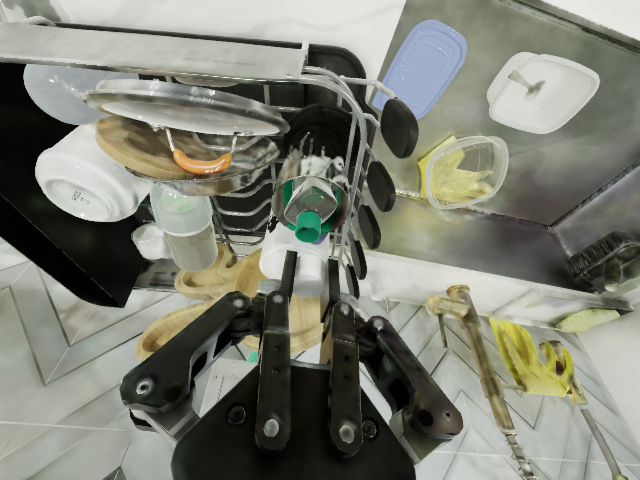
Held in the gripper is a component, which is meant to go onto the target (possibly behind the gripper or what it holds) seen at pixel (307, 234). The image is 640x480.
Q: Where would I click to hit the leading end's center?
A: [307, 266]

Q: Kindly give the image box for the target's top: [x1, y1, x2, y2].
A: [294, 225, 320, 242]

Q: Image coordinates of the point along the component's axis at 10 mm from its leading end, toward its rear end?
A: [307, 277]

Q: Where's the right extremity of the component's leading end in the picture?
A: [324, 267]

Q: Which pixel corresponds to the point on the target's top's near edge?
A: [308, 225]

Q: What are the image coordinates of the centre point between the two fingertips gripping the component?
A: [308, 267]

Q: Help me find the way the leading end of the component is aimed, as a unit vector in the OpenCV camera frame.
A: [-0.01, -0.63, 0.78]

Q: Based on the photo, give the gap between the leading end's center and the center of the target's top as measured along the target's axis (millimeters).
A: 34.7 mm

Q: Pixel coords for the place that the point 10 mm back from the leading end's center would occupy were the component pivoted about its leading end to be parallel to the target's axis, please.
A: [306, 279]

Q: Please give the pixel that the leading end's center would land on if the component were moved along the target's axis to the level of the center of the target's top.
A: [311, 229]

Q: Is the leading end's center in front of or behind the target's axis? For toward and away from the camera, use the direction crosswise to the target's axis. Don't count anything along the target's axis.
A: in front

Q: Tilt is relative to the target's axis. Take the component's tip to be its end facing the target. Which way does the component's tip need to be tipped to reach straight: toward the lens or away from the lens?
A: Toward the lens, by 10.6°.

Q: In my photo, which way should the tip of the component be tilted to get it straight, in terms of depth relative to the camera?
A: Toward the camera

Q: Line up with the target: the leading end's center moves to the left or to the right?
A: left

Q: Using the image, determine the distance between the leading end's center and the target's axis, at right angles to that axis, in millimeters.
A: 6.3 mm
